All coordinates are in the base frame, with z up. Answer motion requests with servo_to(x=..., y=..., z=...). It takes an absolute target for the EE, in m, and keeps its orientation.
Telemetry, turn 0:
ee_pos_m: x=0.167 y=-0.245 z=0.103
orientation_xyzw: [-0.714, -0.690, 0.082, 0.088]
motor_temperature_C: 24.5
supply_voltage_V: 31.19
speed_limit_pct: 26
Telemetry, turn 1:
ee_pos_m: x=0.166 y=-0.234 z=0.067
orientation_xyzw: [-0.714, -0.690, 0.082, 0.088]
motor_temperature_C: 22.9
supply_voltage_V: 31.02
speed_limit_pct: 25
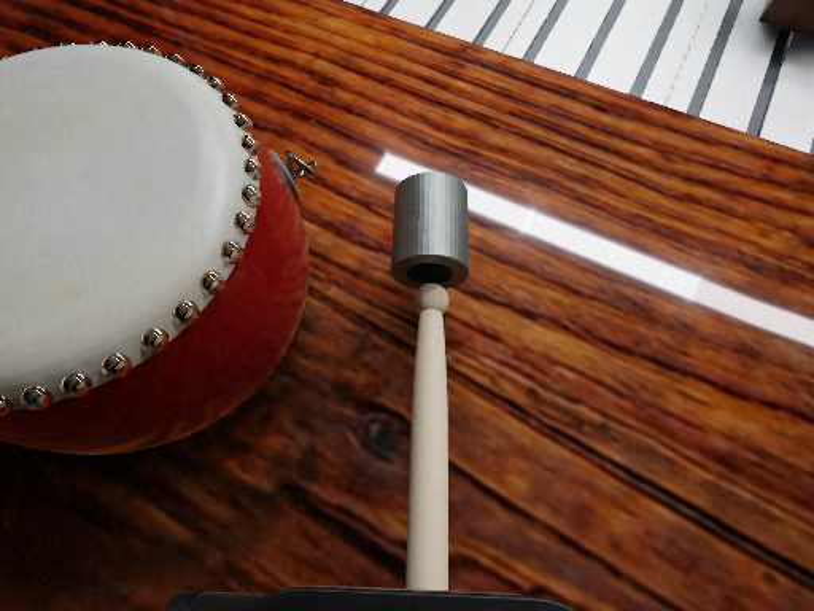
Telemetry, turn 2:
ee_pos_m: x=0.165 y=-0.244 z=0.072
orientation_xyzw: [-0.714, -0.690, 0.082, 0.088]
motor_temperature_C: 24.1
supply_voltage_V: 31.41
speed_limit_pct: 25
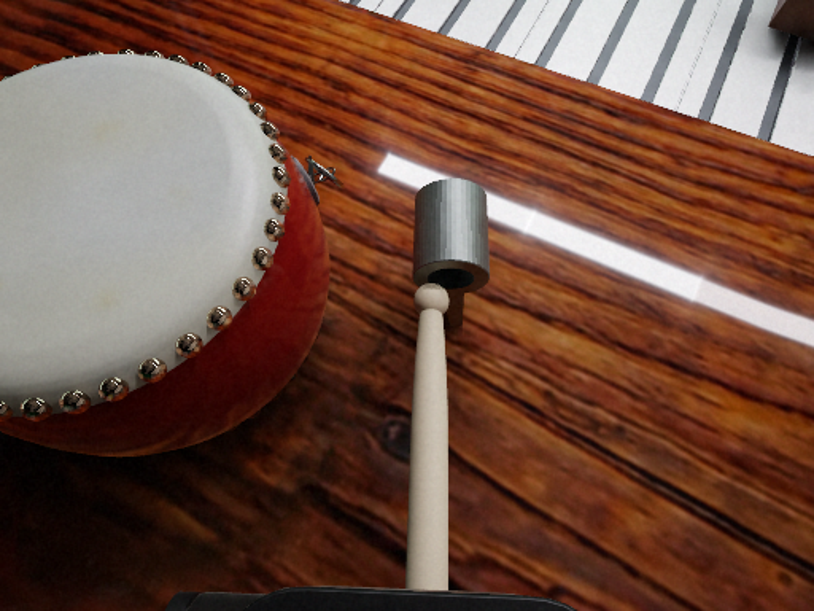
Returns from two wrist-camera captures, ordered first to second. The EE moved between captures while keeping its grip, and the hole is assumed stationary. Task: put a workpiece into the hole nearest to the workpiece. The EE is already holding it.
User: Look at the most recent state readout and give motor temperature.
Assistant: 24.1 C

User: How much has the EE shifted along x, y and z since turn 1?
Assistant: x=-0.001 y=-0.010 z=0.005
